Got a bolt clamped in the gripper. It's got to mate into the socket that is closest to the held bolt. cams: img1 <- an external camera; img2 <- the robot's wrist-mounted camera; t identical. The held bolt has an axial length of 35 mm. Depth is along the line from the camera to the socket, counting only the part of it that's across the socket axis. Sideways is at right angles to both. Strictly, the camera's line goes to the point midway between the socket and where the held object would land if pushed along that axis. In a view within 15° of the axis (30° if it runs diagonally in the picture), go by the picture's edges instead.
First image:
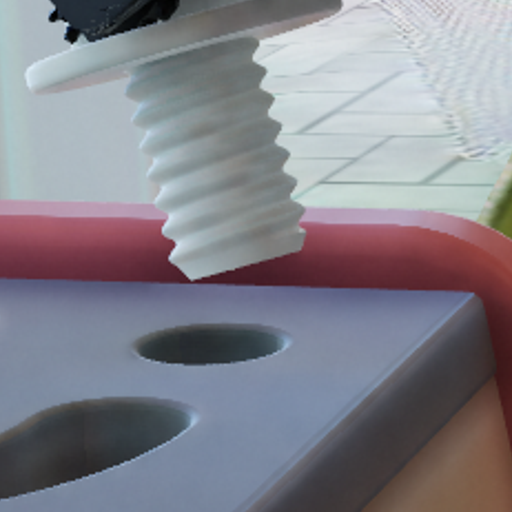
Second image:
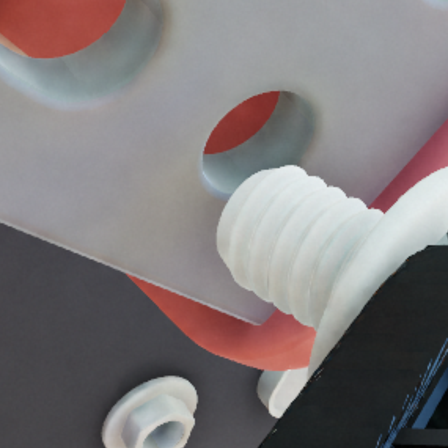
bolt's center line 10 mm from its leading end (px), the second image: [319, 253]

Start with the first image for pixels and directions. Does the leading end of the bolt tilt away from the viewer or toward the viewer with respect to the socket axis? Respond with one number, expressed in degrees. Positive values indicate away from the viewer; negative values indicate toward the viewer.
-14

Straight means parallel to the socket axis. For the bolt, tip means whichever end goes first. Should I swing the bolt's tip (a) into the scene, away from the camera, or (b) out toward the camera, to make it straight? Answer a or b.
a
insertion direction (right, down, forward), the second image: [-0.57, -0.54, 0.62]
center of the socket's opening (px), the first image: [211, 344]
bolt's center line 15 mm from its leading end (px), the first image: [208, 126]
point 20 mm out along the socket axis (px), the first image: [199, 160]
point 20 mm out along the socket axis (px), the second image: [346, 244]
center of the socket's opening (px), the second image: [260, 145]
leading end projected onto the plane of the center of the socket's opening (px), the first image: [252, 353]
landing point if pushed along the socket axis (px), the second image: [217, 170]

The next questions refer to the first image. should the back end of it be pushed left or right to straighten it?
right

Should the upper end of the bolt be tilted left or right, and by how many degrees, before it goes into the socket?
Right, 12 degrees
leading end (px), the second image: [255, 216]

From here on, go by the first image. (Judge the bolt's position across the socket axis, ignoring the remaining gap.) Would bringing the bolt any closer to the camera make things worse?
Yes

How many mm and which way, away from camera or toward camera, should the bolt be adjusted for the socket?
4 mm away from the camera.
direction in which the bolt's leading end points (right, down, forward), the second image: [-0.79, -0.38, 0.48]
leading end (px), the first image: [246, 265]
